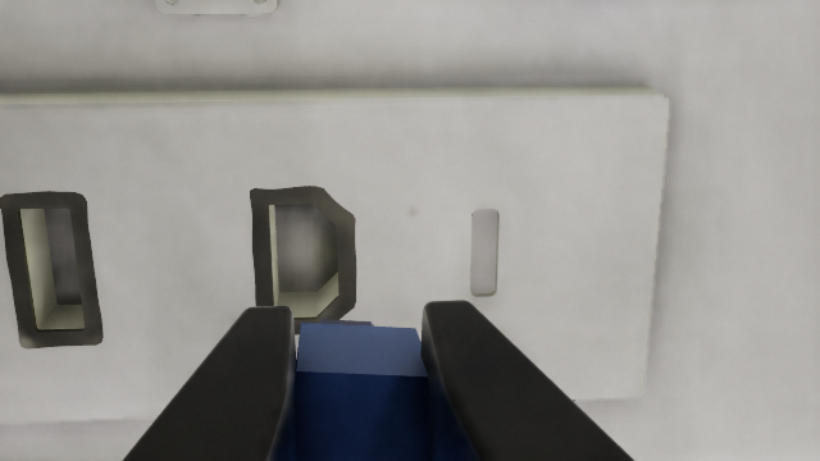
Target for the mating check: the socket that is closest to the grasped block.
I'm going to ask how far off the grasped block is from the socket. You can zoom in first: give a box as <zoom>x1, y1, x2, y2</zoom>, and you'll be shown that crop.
<zoom>150, 91, 520, 461</zoom>
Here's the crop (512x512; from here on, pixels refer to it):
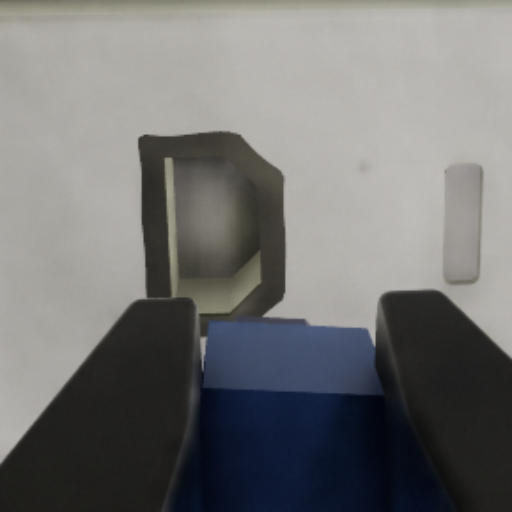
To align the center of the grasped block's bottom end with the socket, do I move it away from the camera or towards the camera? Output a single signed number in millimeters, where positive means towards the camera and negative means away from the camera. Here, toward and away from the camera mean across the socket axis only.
4
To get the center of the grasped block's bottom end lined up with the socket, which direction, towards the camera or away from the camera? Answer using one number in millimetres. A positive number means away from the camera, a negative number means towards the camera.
-4
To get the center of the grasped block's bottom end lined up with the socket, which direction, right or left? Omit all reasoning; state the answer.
Left
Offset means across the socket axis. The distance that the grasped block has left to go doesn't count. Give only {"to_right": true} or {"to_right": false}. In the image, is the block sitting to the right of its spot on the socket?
{"to_right": true}
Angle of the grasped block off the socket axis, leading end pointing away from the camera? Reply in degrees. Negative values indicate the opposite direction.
9
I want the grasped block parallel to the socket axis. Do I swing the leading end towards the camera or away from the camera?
Towards
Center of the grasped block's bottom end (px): (276, 412)
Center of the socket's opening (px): (213, 238)
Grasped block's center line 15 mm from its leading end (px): (281, 483)
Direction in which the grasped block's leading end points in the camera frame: [-0.09, -0.16, 0.98]
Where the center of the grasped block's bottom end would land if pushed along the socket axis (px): (272, 273)
